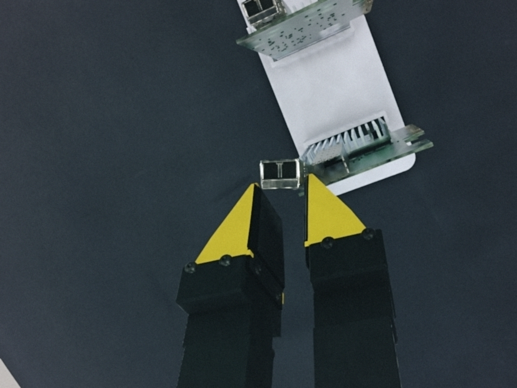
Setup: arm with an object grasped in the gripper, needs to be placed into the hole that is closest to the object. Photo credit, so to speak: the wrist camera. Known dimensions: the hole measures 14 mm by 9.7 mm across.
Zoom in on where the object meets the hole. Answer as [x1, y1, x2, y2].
[230, 120, 350, 240]
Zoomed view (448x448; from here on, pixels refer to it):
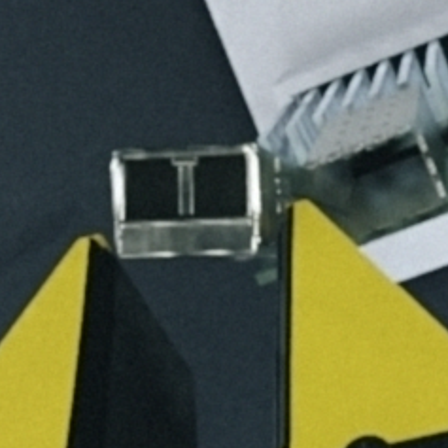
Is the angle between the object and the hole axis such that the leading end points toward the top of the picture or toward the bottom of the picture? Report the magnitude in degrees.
down, 13°
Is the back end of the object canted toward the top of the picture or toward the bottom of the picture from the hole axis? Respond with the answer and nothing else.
up
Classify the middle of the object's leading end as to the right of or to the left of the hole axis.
left
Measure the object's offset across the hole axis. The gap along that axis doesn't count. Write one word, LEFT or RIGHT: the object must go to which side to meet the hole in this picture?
RIGHT
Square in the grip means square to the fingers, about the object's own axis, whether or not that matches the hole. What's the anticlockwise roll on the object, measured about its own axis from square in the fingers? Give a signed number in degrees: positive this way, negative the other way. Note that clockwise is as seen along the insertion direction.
-11
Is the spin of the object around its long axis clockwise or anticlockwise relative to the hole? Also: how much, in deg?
clockwise, 19°
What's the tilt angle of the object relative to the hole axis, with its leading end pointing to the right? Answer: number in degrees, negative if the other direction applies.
+6
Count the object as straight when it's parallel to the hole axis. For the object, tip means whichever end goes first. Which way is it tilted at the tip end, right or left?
right
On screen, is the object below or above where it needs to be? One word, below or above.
below
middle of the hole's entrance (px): [372, 187]
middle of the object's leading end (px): [295, 224]
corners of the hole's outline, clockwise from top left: [303, 171], [412, 128], [442, 203], [333, 244]
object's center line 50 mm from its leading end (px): [201, 198]
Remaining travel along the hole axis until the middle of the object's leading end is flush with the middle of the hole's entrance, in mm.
Hard to tell when looking along the axis: roughly 0 to 11 mm. A look from the side would help.
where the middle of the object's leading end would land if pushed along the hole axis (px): [298, 219]
